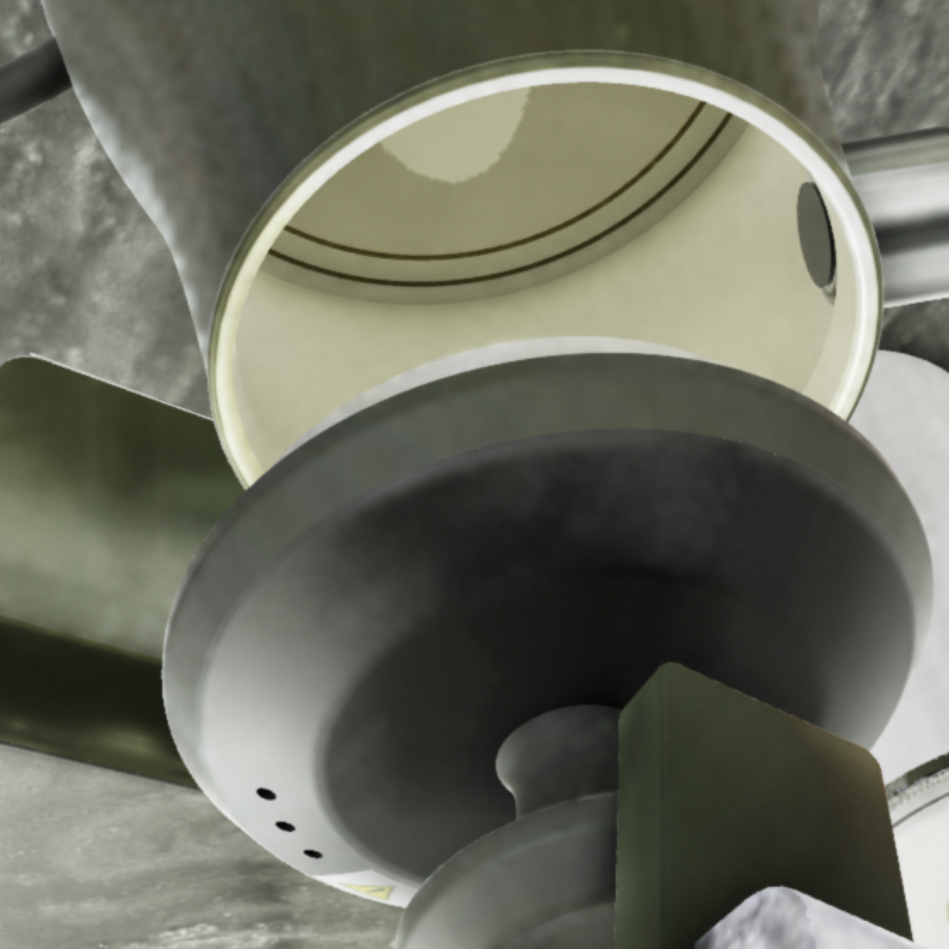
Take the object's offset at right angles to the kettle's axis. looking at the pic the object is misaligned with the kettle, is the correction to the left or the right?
to the right
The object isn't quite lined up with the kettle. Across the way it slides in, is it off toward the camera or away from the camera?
away
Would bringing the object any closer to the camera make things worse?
No
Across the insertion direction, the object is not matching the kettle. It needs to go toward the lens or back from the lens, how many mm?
Toward the lens, 9 mm.
